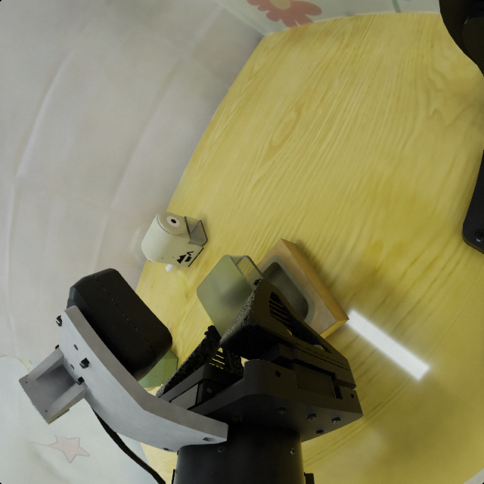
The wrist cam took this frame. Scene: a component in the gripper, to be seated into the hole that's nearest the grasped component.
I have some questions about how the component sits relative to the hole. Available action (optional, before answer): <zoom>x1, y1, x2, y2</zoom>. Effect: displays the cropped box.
<zoom>190, 220, 370, 400</zoom>
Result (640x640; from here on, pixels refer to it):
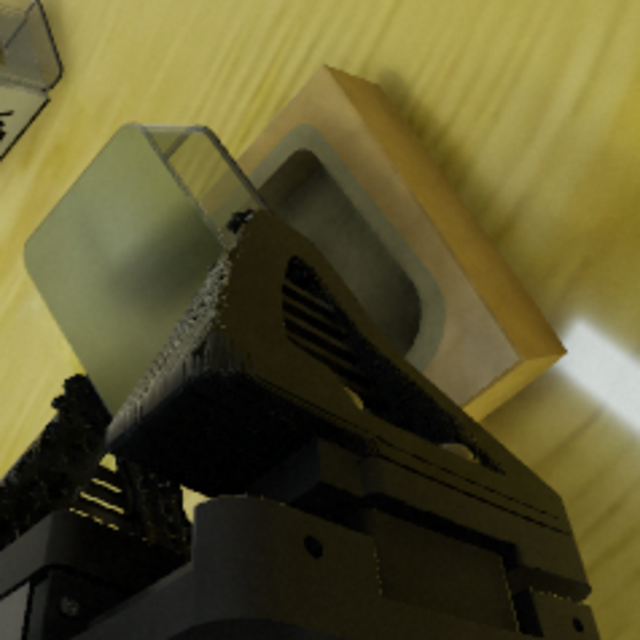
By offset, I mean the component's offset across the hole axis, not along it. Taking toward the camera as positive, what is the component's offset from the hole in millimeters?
-3.7 mm
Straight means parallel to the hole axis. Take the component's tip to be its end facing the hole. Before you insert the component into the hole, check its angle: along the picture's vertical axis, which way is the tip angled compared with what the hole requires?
Up
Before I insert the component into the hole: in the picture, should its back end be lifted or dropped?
Lifted
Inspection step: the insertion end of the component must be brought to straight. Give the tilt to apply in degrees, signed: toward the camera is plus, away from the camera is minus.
9°
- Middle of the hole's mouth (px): [297, 295]
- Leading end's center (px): [207, 284]
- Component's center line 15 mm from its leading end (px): [165, 294]
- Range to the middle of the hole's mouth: 20.7 cm
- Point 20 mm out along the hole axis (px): [242, 293]
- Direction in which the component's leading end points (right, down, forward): [0.61, 0.06, 0.79]
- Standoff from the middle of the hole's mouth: 27.5 mm
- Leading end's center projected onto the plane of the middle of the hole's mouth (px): [285, 288]
